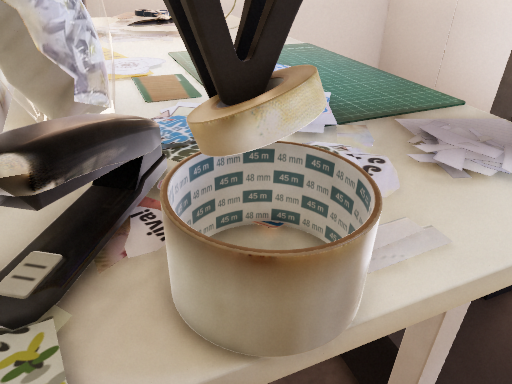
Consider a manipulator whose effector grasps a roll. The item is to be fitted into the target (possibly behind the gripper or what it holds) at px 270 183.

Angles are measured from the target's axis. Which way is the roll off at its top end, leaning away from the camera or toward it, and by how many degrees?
Away from the camera, 5°

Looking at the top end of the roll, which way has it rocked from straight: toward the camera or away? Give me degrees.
Away from the camera, 5°

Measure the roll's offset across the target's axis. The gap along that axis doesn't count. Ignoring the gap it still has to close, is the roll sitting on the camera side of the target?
No

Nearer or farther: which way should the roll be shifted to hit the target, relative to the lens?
Nearer

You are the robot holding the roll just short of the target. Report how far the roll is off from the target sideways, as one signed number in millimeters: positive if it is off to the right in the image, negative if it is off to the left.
-4 mm

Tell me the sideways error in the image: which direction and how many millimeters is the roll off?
Left, 4 mm

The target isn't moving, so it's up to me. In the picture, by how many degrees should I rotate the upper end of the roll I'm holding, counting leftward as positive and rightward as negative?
-23°
